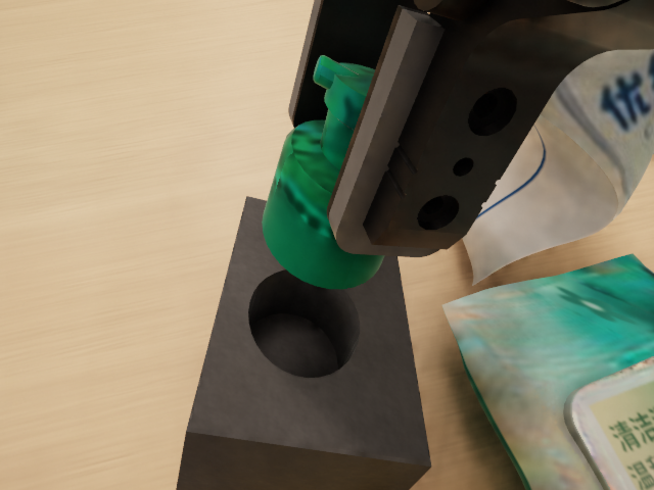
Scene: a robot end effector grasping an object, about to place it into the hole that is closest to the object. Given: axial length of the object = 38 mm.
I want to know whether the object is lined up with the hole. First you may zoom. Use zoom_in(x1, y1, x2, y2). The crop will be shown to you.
zoom_in(130, 90, 460, 420)
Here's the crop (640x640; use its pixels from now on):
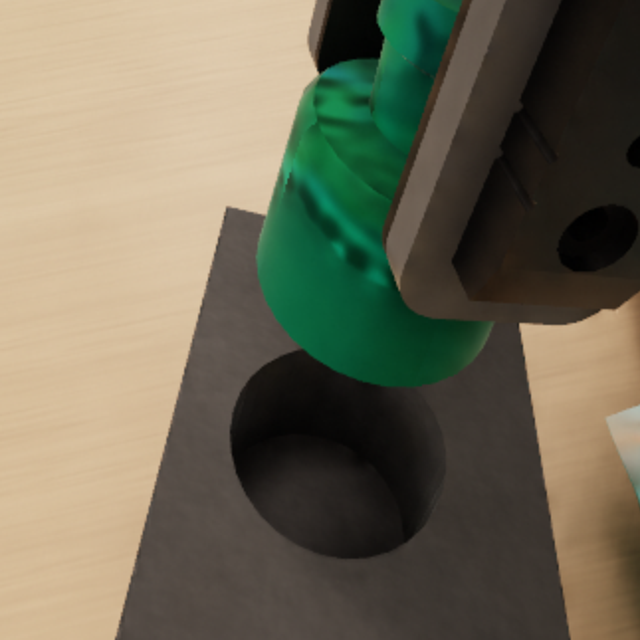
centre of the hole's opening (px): (341, 441)
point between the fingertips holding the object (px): (450, 127)
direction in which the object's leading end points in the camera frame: [-0.27, 0.73, 0.62]
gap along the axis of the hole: 32 mm
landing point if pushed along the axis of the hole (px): (316, 448)
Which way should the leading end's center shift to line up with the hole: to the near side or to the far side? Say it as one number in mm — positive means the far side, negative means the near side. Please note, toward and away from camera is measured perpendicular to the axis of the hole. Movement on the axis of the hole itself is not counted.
3
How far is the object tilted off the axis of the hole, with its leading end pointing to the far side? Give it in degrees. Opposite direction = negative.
0
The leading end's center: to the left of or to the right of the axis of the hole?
left
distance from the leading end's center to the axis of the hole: 4 mm
